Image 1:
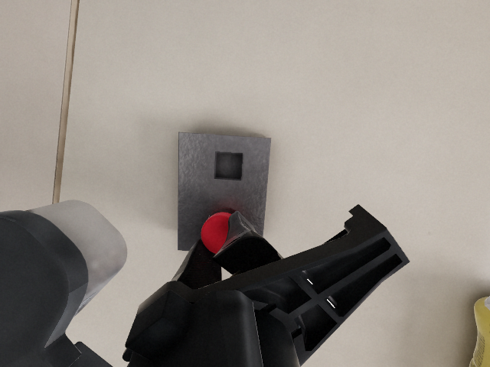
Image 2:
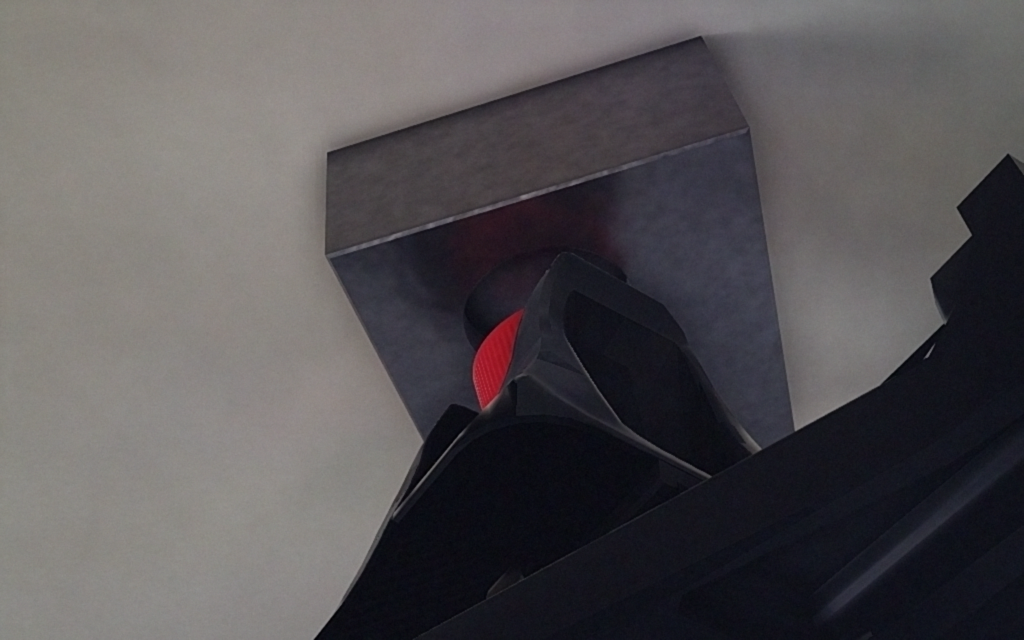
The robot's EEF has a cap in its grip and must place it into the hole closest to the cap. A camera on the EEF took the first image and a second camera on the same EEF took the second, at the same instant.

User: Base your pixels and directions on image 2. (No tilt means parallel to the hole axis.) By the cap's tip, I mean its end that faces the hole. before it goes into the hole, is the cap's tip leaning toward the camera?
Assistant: yes
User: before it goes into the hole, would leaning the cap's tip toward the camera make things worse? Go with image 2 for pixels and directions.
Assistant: yes
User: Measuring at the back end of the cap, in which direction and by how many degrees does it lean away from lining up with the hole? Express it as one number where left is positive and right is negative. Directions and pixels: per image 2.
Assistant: -5.8°
